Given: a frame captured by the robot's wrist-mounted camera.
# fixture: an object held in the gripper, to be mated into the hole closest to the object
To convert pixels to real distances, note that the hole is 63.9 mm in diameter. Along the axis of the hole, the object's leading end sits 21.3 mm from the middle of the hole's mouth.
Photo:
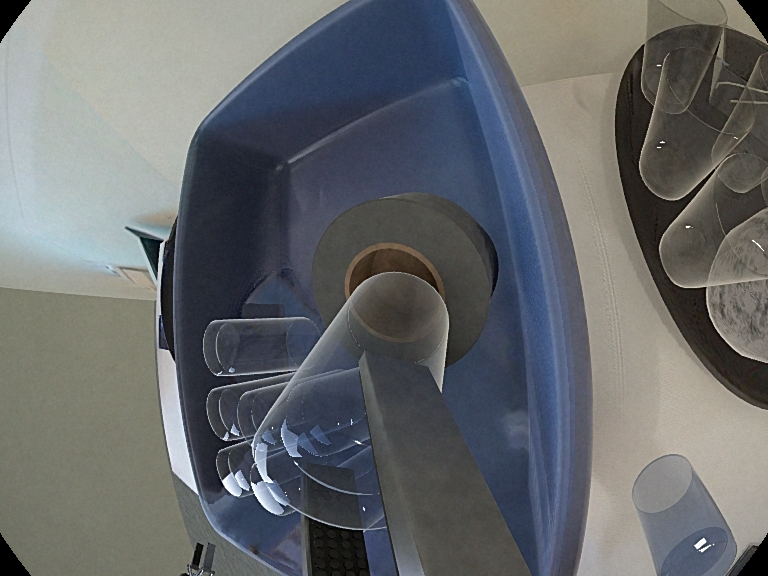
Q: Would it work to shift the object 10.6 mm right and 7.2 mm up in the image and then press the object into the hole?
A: Not yet. That move goes the wrong way. Swing the object's rear end 10.2 degrees left and 3.1 degrees down in the image, pivoting on its leading end. Shift the object 10.6 mm left and 7.2 mm up in the image. Then guide it straight in.

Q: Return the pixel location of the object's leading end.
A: (396, 321)

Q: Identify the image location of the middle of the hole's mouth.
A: (392, 295)

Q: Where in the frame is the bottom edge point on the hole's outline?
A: (391, 337)

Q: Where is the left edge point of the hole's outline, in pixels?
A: (349, 289)

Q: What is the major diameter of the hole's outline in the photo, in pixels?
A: 95 px

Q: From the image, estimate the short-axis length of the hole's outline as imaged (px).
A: 83 px

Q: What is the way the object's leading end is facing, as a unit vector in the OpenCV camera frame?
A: [0.19, -0.30, 0.93]

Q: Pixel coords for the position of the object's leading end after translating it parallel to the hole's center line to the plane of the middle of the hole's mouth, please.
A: (407, 307)
